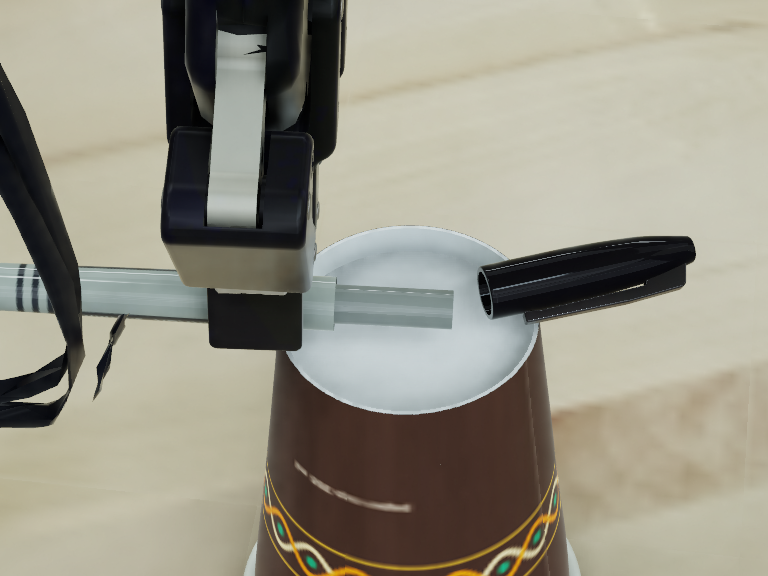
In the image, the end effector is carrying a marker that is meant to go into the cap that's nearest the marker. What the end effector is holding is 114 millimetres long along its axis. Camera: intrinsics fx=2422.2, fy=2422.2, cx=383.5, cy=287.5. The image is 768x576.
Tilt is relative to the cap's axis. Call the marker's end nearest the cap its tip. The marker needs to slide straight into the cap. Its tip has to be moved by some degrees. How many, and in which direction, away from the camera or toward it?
10 degrees, away from the camera.
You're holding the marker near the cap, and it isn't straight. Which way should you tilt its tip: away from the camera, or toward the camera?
away
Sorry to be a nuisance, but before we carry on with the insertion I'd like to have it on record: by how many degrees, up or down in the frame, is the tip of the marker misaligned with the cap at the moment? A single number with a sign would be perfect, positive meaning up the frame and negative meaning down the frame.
-15°
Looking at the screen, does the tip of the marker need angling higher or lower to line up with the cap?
Higher
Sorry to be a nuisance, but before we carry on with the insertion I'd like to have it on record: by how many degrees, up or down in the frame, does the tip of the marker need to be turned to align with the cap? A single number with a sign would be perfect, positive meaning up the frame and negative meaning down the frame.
+15°
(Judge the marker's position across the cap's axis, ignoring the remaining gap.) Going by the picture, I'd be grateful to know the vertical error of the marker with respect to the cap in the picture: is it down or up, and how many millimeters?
Down, 2.1 mm
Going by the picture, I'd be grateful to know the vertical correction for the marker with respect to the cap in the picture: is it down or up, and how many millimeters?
Up, 2.1 mm
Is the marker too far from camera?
No
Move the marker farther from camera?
Yes
